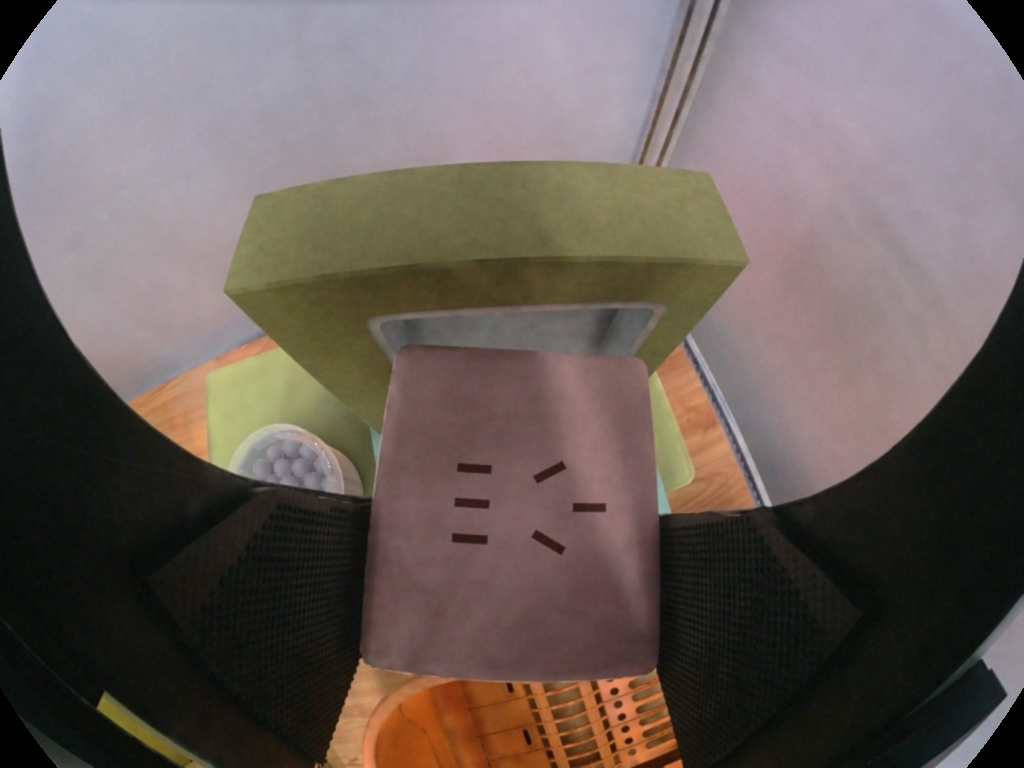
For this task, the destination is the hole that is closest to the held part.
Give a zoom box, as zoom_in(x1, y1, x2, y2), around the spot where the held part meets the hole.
zoom_in(220, 130, 850, 760)
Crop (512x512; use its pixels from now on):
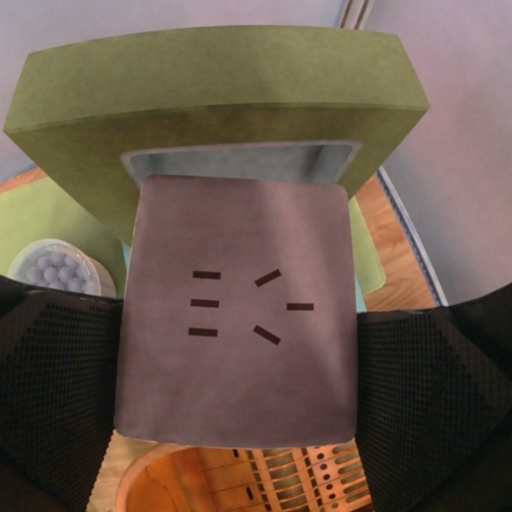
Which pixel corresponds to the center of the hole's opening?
(240, 191)
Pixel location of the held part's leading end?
(241, 215)
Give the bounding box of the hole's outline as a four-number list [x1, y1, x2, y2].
[126, 144, 356, 223]
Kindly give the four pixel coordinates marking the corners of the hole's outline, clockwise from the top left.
(126, 155), (356, 144), (308, 213), (165, 223)
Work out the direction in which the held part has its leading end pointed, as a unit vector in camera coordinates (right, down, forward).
[0.04, -0.90, 0.43]
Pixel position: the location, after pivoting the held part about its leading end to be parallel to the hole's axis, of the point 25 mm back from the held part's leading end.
(247, 285)
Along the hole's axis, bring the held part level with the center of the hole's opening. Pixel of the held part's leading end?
(239, 195)
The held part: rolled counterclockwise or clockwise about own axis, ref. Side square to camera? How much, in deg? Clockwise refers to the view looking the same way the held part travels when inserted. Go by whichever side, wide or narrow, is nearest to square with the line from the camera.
2 degrees clockwise
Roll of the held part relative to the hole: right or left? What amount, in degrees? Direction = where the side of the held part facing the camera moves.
1 degree right
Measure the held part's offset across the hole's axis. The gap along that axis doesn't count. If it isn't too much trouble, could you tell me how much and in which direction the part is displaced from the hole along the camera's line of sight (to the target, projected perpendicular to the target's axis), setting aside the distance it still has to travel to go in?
3.7 mm away from the camera
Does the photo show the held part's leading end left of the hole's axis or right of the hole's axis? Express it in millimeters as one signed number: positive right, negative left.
-0.3
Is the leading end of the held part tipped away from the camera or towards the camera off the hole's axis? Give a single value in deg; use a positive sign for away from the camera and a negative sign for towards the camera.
6
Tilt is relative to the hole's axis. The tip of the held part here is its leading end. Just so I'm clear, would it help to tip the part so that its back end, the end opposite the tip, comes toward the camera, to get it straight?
No
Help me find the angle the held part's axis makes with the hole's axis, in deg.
9
